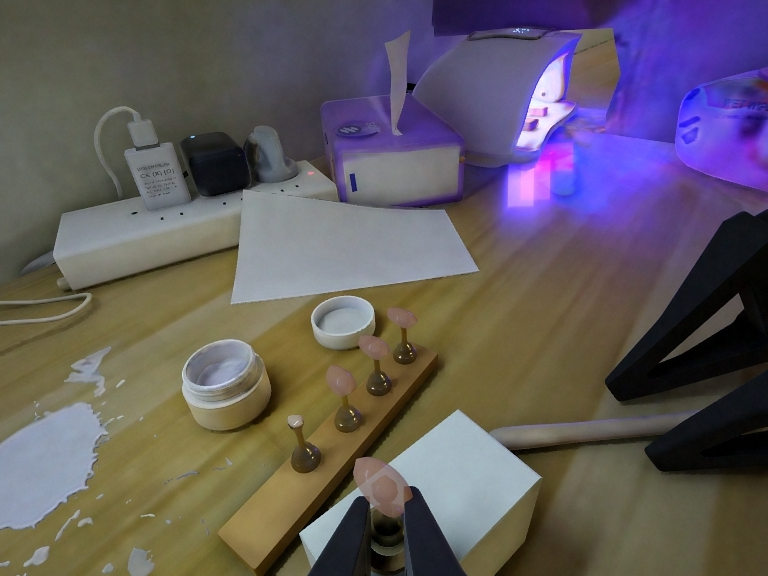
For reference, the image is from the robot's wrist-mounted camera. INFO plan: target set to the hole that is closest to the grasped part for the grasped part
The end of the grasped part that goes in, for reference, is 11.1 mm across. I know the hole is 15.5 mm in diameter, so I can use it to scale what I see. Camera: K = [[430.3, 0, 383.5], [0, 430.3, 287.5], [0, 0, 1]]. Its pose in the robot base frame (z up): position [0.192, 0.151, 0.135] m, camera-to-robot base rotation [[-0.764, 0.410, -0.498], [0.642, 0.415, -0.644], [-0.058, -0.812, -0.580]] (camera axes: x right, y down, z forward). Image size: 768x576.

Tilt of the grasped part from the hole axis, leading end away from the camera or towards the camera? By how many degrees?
5 deg away

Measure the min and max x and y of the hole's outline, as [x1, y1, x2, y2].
[357, 506, 418, 571]

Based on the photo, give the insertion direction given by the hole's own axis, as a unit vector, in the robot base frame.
[0.00, 0.00, -1.00]

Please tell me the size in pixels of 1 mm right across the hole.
4.0

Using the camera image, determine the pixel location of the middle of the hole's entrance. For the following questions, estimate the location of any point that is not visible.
(387, 537)

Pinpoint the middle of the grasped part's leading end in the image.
(388, 530)

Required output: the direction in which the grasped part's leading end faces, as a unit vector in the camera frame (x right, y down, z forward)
[0.04, 0.76, 0.65]

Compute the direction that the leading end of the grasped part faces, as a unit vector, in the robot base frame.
[-0.05, -0.08, -1.00]

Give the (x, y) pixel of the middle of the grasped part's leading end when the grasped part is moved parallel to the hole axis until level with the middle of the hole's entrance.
(389, 538)

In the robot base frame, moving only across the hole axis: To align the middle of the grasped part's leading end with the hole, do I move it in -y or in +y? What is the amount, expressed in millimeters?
0 mm

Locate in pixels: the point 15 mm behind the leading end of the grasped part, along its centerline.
(386, 504)

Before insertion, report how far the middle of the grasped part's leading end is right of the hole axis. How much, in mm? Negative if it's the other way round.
0

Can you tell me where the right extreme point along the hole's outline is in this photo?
(418, 532)

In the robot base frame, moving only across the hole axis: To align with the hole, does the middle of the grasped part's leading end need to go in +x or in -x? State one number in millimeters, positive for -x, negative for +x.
0
